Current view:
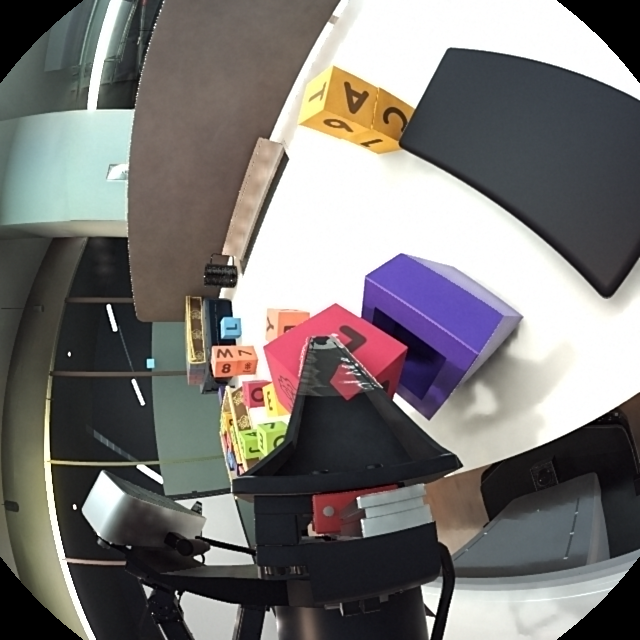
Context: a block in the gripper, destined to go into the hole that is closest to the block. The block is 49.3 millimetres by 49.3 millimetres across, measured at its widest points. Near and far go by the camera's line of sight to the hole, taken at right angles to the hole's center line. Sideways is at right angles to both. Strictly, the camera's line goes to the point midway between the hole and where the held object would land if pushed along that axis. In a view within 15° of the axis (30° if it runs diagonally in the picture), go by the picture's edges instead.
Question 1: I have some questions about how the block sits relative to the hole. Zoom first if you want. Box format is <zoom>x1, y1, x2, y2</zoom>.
<zoom>260, 210, 510, 460</zoom>
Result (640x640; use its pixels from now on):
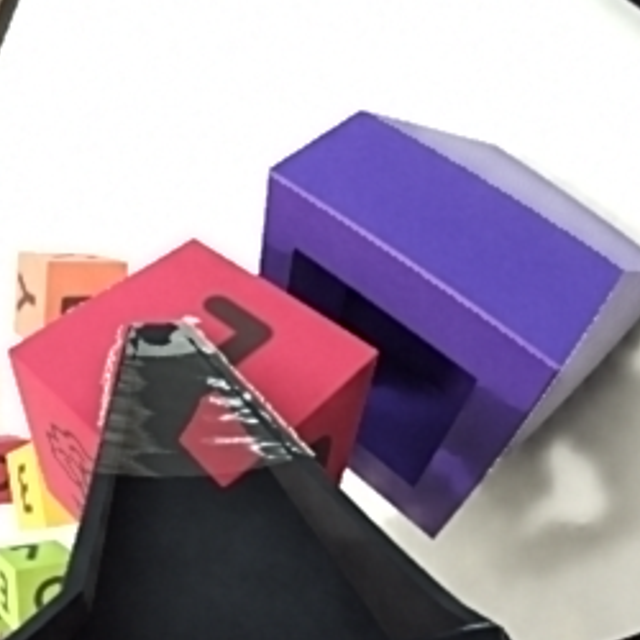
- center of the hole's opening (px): [360, 376]
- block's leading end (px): [271, 370]
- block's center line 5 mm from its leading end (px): [256, 382]
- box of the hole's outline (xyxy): [273, 246, 478, 488]
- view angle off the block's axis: 57°
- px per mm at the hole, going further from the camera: 2.3
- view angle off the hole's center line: 57°
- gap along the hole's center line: 17.2 mm
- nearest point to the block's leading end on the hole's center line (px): [313, 421]
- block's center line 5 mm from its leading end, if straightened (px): [255, 383]
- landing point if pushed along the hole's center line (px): [319, 328]
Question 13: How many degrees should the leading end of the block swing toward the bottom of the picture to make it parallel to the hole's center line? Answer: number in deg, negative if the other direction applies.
-1
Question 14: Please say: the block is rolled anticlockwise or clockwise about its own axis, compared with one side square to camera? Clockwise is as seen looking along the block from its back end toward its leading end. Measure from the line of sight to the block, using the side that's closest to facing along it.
anticlockwise
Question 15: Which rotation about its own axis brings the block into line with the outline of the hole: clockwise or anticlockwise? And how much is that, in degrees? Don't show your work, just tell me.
6° clockwise
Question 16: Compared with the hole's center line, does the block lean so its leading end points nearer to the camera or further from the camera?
further
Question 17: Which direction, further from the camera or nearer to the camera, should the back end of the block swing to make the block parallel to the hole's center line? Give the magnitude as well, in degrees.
5° further
